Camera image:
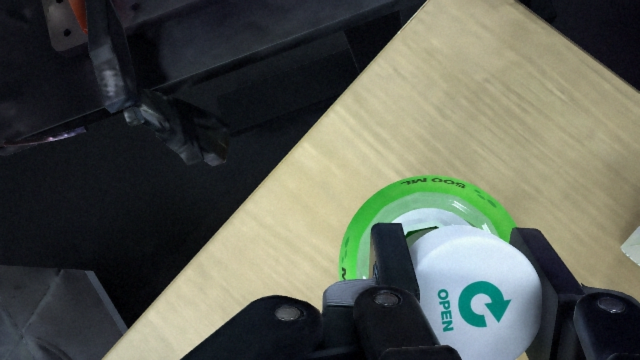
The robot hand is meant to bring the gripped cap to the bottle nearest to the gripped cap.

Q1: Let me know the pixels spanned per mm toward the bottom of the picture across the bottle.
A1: 3.8
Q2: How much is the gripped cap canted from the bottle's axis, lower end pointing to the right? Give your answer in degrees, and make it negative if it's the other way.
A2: -9.6
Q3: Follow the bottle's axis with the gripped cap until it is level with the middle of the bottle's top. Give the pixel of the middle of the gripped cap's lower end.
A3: (456, 286)
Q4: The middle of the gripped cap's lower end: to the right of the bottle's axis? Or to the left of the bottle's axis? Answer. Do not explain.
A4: right
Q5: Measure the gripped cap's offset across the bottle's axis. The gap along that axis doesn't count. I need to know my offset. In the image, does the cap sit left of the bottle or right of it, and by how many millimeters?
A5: Right of it, 7.0 mm
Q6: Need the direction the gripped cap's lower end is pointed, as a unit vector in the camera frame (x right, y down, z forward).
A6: [0.01, -0.03, 1.00]
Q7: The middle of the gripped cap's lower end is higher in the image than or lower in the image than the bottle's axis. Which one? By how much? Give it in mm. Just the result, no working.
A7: lower, 6.7 mm
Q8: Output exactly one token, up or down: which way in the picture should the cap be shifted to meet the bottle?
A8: up
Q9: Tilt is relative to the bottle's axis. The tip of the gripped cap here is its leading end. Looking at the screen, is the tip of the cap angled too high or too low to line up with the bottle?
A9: Too high
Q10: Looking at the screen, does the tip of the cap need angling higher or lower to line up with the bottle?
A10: Lower
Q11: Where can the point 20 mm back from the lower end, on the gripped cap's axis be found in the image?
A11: (475, 303)
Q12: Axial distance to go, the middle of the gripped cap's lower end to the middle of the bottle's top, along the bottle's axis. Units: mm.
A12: Can't tell exactly from nearly end-on: probably 10 to 30 mm. A side view would help.
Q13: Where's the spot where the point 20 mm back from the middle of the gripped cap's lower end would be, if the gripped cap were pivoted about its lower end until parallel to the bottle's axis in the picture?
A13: (458, 285)
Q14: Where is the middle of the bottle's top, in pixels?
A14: (428, 260)
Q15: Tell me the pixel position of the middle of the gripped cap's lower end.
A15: (457, 286)
